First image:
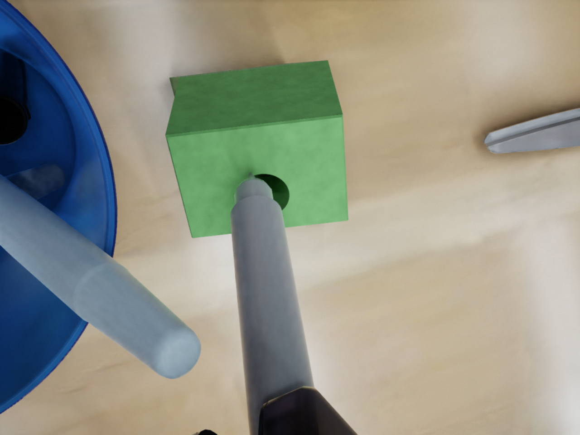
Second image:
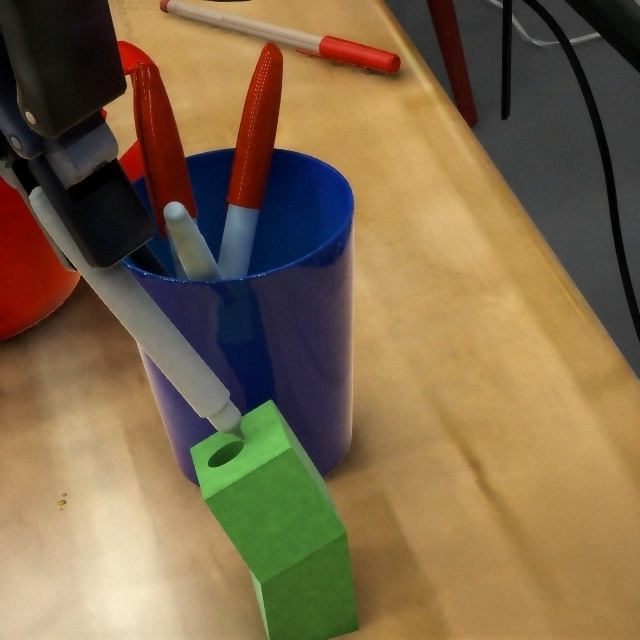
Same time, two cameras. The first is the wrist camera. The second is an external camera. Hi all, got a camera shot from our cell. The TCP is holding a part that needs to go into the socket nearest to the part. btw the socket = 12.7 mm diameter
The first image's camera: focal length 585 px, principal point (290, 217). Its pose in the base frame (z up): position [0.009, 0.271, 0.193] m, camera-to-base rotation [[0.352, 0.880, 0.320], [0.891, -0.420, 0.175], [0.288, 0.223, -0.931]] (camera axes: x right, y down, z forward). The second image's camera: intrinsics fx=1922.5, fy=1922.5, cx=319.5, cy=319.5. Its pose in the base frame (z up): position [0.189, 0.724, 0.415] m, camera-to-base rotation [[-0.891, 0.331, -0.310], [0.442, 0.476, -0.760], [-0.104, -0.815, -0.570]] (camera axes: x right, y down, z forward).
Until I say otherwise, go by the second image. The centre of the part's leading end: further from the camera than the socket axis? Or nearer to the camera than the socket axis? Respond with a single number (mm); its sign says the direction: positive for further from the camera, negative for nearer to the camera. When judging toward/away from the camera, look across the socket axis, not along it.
1.6

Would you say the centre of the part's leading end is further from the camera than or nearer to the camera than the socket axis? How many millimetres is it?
1.6 mm further

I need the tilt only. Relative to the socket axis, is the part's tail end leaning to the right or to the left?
Left

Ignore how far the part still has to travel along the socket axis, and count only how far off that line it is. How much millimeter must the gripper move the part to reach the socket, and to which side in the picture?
6.9 mm to the left

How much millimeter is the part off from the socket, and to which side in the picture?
6.9 mm to the right

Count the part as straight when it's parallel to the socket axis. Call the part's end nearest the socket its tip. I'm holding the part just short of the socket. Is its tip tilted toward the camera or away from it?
Away from the camera.

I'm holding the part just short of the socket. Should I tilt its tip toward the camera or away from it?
Toward the camera.

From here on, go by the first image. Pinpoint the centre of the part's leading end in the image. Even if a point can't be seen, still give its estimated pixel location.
(250, 174)

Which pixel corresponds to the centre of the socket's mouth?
(263, 196)

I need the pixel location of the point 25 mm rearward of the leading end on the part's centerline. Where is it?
(260, 247)

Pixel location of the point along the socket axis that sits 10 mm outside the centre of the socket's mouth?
(264, 220)

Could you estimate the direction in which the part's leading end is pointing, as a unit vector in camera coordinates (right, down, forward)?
[-0.13, -0.66, 0.74]

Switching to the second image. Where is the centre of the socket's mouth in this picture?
(225, 454)

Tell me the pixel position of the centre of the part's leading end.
(243, 439)

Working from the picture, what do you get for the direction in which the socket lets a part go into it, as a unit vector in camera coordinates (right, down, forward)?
[0.50, 0.80, 0.34]

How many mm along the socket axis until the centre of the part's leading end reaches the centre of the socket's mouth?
0.2 mm

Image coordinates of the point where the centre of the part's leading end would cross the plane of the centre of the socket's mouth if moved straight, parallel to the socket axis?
(244, 439)

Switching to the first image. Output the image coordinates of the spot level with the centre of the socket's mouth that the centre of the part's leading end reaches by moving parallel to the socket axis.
(250, 173)

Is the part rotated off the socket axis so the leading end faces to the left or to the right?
Left

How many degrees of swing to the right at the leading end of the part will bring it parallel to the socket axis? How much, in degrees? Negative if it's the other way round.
5
